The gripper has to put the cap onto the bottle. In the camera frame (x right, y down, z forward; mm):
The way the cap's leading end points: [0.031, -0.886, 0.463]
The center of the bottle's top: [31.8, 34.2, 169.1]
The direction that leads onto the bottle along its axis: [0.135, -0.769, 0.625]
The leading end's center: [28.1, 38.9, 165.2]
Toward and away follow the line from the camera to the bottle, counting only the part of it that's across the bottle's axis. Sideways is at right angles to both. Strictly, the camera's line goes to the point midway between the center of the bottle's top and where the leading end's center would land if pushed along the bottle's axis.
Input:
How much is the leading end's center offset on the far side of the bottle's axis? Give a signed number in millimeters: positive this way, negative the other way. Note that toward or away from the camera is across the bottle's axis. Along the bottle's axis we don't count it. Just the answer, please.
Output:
-0.5
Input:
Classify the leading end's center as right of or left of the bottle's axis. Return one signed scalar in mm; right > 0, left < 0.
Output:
-2.8
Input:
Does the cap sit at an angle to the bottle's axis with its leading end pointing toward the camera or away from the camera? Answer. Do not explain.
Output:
Toward
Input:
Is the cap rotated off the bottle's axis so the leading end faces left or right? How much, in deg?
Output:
Left, 4°
